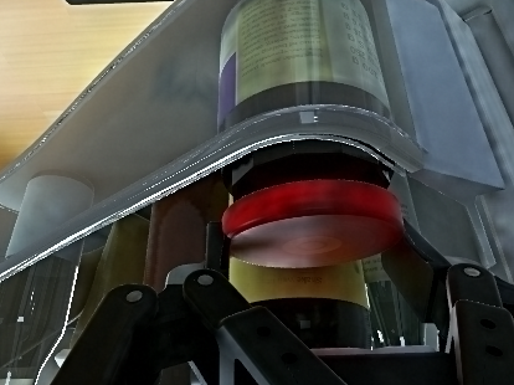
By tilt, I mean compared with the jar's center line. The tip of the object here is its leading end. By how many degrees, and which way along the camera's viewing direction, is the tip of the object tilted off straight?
3° toward the camera

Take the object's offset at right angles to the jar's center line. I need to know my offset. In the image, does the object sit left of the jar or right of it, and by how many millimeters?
Left of it, 0.8 mm

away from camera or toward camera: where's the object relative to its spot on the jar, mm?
away from camera, 4.7 mm

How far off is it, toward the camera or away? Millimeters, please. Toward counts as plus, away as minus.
-4.7 mm

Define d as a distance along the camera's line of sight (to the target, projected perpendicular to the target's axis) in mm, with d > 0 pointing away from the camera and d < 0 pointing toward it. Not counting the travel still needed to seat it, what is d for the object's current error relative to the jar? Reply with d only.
4.7
